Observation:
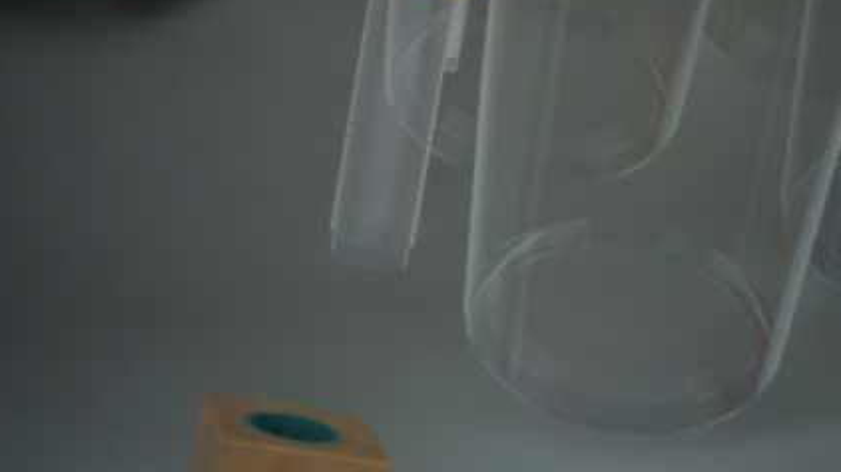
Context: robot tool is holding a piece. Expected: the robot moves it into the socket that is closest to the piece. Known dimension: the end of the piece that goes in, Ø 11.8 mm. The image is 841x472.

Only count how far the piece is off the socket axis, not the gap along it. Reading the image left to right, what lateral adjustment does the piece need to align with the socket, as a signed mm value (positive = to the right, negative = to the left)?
-5.6 mm

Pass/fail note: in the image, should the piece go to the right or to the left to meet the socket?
To the left

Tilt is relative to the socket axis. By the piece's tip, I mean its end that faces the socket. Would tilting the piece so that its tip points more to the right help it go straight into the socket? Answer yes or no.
no

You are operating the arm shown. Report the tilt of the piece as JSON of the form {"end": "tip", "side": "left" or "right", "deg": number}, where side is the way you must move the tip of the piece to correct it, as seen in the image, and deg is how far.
{"end": "tip", "side": "left", "deg": 2}

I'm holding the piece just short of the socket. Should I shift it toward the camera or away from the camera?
I should shift it away from the camera.

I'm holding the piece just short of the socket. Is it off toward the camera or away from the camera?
It's off toward the camera.

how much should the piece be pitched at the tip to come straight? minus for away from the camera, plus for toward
+4°
